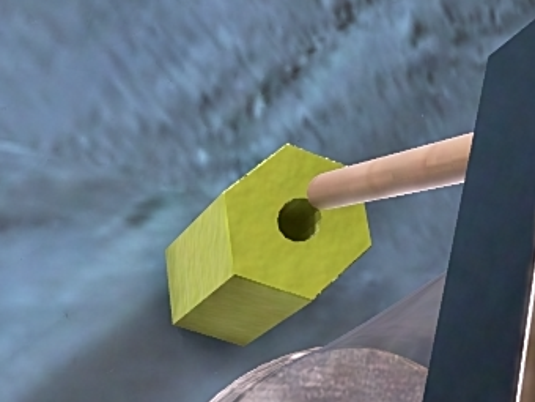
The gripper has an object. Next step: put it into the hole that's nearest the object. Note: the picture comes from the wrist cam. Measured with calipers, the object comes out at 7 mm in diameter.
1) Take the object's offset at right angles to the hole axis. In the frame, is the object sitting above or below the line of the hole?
Below

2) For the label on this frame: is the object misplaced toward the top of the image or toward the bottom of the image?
Bottom

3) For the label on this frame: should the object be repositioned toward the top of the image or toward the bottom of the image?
Top

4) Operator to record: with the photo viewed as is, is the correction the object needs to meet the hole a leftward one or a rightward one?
Rightward

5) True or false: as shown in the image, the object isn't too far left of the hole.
False

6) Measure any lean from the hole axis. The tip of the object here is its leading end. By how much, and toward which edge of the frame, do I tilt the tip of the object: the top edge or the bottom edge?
12.1° toward the bottom edge
